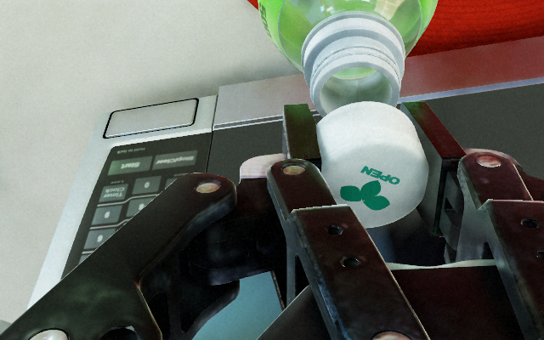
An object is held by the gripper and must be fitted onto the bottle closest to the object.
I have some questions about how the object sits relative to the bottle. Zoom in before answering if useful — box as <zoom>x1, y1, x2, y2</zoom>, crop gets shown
<zoom>230, 10, 480, 260</zoom>
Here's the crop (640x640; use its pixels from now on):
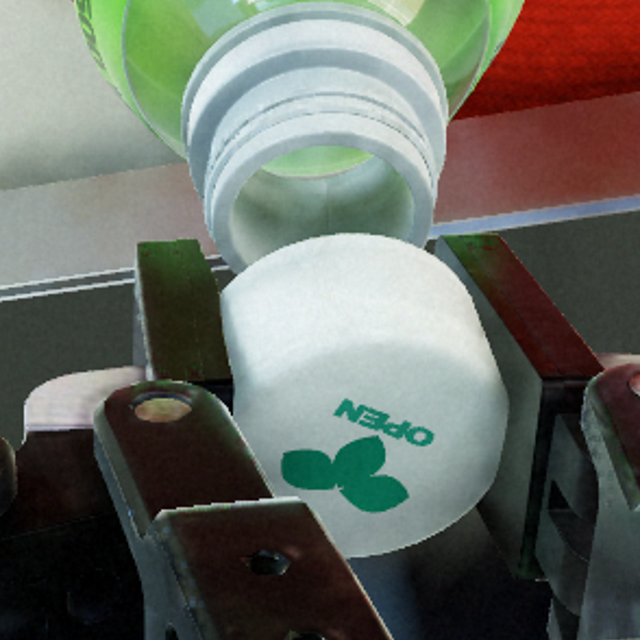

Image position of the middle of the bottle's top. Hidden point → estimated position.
(322, 222)

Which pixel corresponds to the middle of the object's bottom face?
(333, 348)

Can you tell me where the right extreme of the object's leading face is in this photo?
(476, 325)

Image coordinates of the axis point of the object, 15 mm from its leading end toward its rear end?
(358, 440)

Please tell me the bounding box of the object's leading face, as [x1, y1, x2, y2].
[192, 227, 475, 455]

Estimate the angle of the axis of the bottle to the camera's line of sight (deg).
39 degrees

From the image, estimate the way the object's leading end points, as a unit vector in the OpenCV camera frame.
[-0.05, -0.63, 0.77]

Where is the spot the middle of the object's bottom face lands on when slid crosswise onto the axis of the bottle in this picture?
(333, 348)

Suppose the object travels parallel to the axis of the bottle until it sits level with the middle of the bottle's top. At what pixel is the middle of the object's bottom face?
(322, 221)

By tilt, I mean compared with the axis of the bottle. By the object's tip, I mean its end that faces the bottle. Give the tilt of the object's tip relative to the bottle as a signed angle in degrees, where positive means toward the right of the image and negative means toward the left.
-6°

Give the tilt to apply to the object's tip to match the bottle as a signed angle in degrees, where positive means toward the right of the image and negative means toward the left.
+6°

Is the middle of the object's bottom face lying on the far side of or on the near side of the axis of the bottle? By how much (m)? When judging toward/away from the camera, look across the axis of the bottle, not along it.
0.000 m

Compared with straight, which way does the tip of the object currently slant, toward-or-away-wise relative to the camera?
Away from the camera
